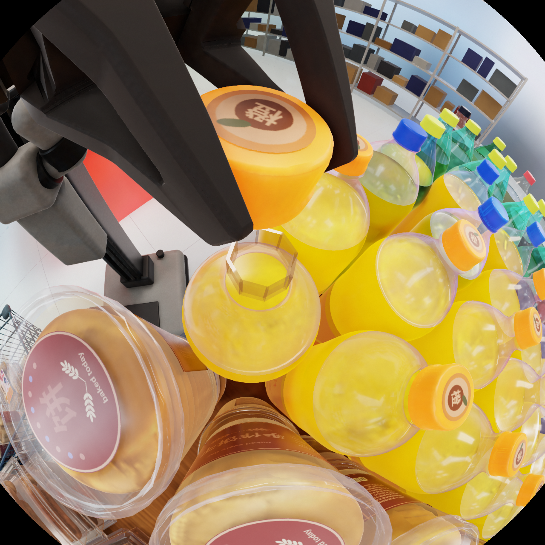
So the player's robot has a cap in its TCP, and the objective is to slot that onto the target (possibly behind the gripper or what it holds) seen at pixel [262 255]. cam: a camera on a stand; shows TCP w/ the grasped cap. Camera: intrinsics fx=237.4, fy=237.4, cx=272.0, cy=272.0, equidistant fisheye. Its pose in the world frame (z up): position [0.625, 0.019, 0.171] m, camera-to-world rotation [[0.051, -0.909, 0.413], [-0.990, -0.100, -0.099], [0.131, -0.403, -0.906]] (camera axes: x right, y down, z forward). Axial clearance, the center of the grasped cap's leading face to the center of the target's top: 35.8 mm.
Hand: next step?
Tilt the cap's back end 6.6° left and 4.6° away from the camera, pivoting on its leading end. Shift the cap 7.2 mm right and 2.6 mm toward the camera. Then guide it straight on.
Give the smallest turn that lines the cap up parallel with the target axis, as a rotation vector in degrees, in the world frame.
[-6, 5, 0]
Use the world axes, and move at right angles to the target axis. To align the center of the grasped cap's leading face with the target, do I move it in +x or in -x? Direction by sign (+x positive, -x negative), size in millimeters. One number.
-2.7
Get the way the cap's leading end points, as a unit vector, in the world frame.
[0.08, 0.11, -0.99]
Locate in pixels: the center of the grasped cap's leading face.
(248, 171)
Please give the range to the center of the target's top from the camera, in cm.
8.4 cm
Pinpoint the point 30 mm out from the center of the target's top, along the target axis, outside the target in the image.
(274, 199)
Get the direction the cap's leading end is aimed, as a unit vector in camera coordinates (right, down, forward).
[-0.24, 0.31, 0.92]
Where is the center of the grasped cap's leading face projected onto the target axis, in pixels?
(277, 183)
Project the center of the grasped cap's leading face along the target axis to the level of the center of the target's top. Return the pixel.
(243, 247)
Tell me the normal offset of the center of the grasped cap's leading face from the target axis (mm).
7.7 mm
